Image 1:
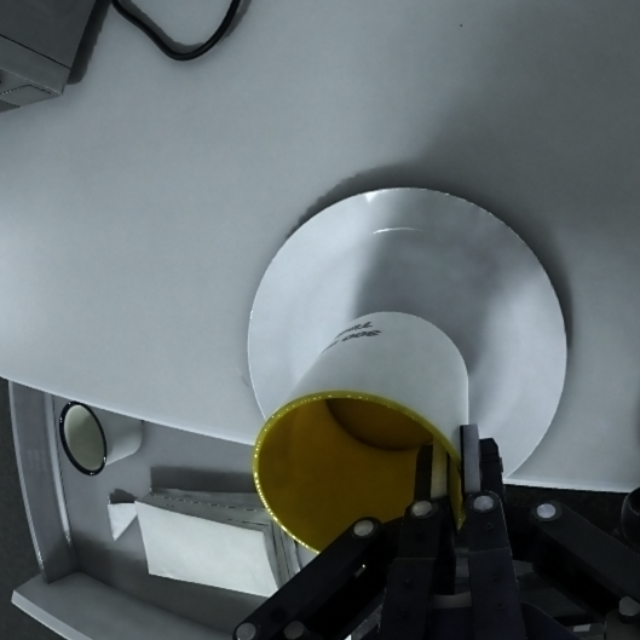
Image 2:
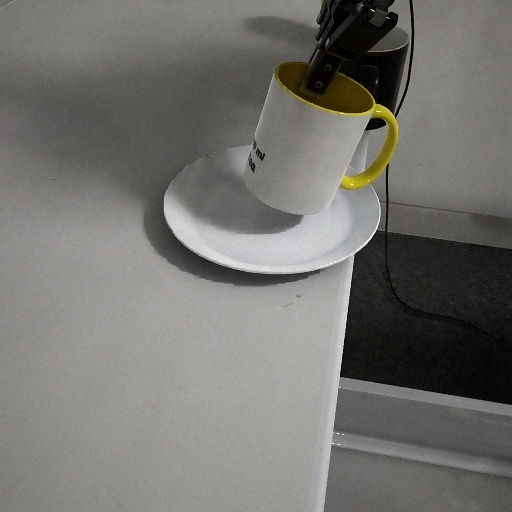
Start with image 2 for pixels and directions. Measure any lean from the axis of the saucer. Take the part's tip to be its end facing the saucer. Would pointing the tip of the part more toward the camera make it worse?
Yes

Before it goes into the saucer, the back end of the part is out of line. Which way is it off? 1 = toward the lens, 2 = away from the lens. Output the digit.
2

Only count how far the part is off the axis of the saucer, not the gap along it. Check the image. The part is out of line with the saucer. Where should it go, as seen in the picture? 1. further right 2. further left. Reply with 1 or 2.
2

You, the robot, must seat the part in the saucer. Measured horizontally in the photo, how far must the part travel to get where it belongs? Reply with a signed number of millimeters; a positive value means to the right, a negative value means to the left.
-12.2 mm

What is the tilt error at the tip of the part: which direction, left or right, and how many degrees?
Left, 15°
